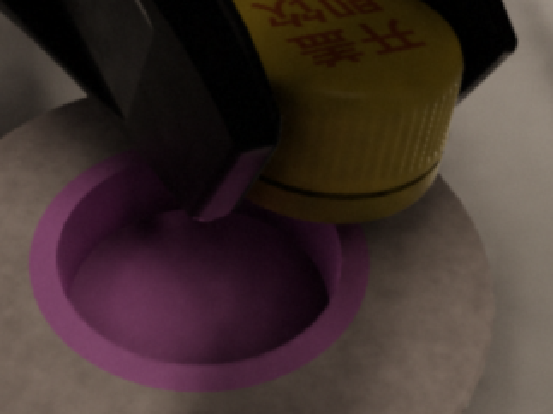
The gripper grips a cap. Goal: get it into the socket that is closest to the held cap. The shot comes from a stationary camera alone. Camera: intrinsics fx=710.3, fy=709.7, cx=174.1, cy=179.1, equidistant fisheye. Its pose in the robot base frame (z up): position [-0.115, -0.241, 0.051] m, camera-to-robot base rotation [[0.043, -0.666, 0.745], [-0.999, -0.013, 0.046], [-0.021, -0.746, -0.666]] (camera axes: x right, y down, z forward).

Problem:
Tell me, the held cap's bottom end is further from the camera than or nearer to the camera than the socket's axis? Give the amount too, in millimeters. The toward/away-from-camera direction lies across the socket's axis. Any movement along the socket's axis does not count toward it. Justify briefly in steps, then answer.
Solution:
Lower end at (321, 138), socket at (199, 245)
Gap along the axis ≈ 3.7 mm
Pushed straight in, it lands at (318, 160)
Its miss has a component of 94.5 px further from the camera
Scale that way ≈ 5.6 px/mm
Offset = 94.5 / 5.6 = 16.9 mm
Answer: 16.9 mm further
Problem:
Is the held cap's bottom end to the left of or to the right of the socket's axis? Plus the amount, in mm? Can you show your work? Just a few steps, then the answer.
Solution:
Lower end at (321, 138), socket at (199, 245)
Gap along the axis ≈ 3.7 mm
Pushed straight in, it lands at (318, 160)
Its miss has a component of 111.1 px to the right
Scale that way ≈ 8.18 px/mm
Offset = 111.1 / 8.18 = 13.6 mm
Answer: 13.6 mm right
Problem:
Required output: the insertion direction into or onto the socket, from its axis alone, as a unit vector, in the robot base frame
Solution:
[0.00, 0.00, -1.00]
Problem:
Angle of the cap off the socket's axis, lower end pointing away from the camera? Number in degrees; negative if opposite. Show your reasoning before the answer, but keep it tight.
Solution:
If it were straight, the cap would be seen about 52° from end-on
It's seen about 52° from end-on
Its back end leans 52 - 52 = 0°
Answer: 0
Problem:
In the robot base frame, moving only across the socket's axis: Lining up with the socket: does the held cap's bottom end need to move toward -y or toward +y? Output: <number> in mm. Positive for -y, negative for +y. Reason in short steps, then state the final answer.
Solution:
Move to the right ≈ -13.6 mm, along [-0.11, -0.99, 0.00]
Move further from the camera ≈ -16.9 mm, along [0.99, -0.11, 0.00]
y: -13.6 × -0.99 + -16.9 × -0.11 = 15.3 mm
Answer: -15.3
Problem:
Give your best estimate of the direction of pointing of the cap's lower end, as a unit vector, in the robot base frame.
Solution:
[0.01, 0.02, -1.00]
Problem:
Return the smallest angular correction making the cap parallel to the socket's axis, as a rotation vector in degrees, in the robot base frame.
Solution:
[-1, 1, 0]
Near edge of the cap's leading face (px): (321, 224)
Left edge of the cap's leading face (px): (202, 126)
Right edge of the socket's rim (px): (341, 257)
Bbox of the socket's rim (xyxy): [57, 153, 341, 364]
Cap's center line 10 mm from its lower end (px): (331, 73)
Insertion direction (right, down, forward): [0.02, 0.75, 0.67]
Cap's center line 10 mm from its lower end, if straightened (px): (330, 72)
